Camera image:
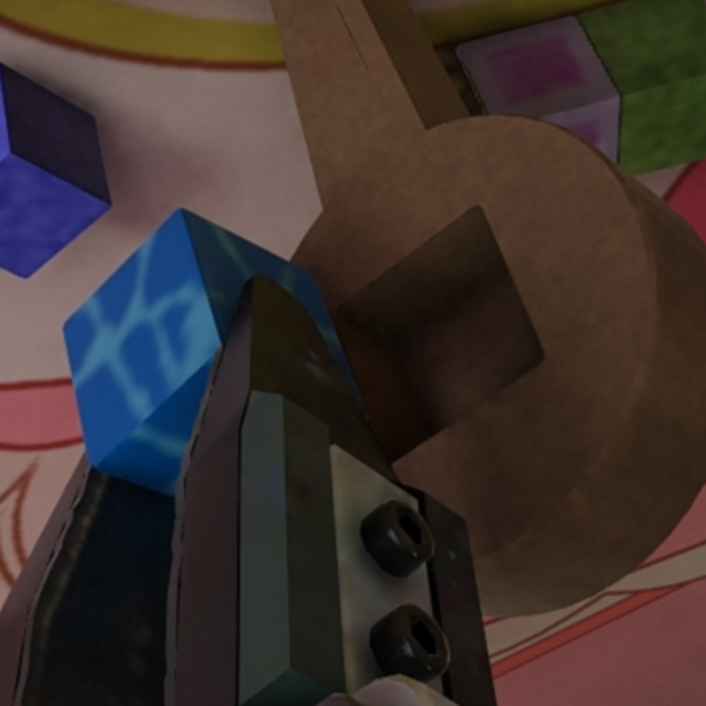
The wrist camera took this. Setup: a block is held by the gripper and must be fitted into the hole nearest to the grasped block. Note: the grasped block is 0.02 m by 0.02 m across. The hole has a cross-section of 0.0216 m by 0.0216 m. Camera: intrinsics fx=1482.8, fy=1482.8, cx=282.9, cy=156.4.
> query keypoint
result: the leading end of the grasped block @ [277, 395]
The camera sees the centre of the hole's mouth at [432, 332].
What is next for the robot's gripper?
Tilt the block's rear end 4° toward the camera, pivoting on its leading end. Twist it 4° clockwise, as seen from its rear end. Shift the block 13.5 mm up in the image and 8.3 mm toward the camera. Then guide it straight in.

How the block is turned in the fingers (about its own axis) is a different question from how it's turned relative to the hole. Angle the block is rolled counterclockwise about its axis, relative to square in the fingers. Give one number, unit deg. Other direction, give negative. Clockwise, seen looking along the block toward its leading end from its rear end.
2
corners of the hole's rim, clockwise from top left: [333, 309], [479, 201], [547, 358], [384, 469]
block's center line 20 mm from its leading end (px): [134, 334]
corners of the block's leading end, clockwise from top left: [197, 382], [315, 271], [369, 411], [237, 526]
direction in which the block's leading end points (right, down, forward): [0.70, 0.40, 0.59]
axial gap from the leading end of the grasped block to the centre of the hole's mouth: 8.2 mm
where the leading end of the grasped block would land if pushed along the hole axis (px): [326, 418]
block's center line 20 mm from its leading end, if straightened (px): [143, 333]
